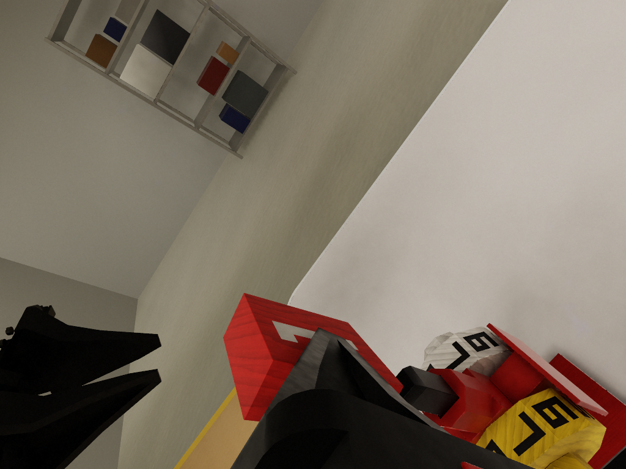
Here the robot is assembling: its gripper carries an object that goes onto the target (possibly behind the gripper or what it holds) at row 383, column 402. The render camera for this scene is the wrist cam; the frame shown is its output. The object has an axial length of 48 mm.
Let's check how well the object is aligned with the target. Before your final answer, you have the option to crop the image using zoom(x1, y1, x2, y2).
zoom(240, 259, 450, 469)
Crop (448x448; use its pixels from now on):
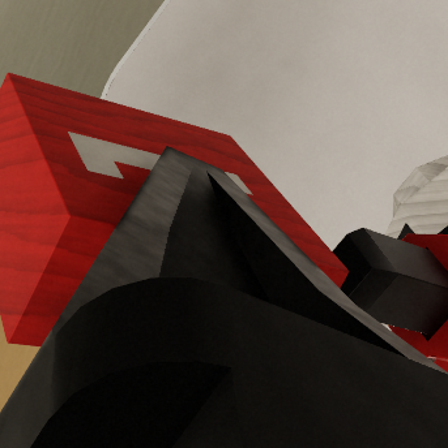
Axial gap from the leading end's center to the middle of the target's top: 25 mm
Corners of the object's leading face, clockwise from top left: (230, 135), (350, 271), (293, 375), (188, 217)
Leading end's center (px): (258, 240)
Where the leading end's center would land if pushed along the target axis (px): (345, 265)
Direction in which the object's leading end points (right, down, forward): [0.83, 0.34, 0.45]
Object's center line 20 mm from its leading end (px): (164, 220)
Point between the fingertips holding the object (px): (152, 204)
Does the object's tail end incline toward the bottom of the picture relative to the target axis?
Yes
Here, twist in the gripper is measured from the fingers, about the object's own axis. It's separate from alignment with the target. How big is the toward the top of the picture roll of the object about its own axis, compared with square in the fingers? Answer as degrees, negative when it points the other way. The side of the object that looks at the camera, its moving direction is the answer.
10.4
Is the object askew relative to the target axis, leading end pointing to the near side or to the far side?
Near side
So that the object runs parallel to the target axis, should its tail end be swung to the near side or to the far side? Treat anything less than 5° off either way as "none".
Near side
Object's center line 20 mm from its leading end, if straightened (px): (174, 215)
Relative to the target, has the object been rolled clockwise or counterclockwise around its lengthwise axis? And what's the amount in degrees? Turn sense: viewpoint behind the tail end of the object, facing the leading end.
13.2° counterclockwise
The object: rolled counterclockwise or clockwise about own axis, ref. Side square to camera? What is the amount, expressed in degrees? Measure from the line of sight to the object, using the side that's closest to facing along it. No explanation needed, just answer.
29.6° clockwise
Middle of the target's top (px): (345, 266)
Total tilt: 7.3°
